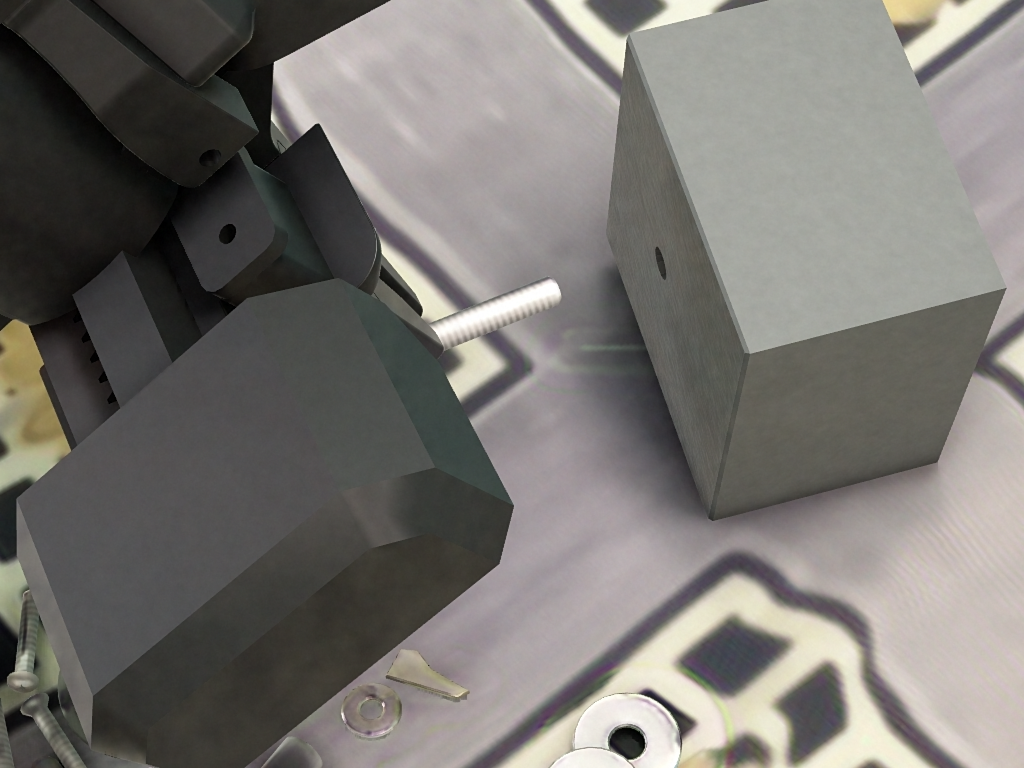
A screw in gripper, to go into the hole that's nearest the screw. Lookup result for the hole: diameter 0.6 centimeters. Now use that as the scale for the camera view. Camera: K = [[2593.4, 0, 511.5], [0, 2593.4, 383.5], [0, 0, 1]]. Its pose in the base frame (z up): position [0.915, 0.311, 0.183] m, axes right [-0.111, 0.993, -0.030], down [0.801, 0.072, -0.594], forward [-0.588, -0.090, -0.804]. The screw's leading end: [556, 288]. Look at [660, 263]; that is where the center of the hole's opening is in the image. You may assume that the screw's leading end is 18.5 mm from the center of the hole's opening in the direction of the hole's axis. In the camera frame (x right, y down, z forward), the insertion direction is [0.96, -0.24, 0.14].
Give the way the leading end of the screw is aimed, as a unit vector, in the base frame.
[-0.50, 0.86, 0.06]
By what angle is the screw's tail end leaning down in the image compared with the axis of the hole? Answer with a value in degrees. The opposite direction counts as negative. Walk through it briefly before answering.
Leading end at [556, 288]
20 mm back along its center line: [452, 330]
If it were straight, that would be at [447, 316]
The difference has a component of 15.2 px down in the image
At about 5.71 px/mm, that's 15.2 / 5.71 = 2.7 mm
Its tail end leans asin(2.7 / 20) = 8° that way, so its leading end points up in the image
Answer: 8
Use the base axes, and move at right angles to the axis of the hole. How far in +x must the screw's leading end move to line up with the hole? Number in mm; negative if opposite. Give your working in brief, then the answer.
Move down in the image ≈ 0.1 mm, along [0.73, 0.31, -0.61]
Move away from the camera ≈ -3.6 mm, along [-0.56, -0.24, -0.79]
x: 0.1 × 0.73 + -3.6 × -0.56 = 2.1 mm
Answer: 2.1
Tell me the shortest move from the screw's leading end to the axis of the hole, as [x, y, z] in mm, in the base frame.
[2.1, 0.9, 2.8]
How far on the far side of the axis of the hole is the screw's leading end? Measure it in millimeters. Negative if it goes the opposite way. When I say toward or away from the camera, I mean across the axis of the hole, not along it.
3.6
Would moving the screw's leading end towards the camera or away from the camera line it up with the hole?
Towards
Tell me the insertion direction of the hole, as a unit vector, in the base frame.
[-0.39, 0.92, 0.00]
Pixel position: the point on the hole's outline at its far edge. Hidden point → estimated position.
[657, 264]
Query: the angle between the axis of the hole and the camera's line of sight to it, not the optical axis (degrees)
78°
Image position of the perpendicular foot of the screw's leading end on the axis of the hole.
[560, 288]
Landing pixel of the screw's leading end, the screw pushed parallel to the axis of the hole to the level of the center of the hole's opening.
[656, 263]
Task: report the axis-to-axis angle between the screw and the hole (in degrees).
8°
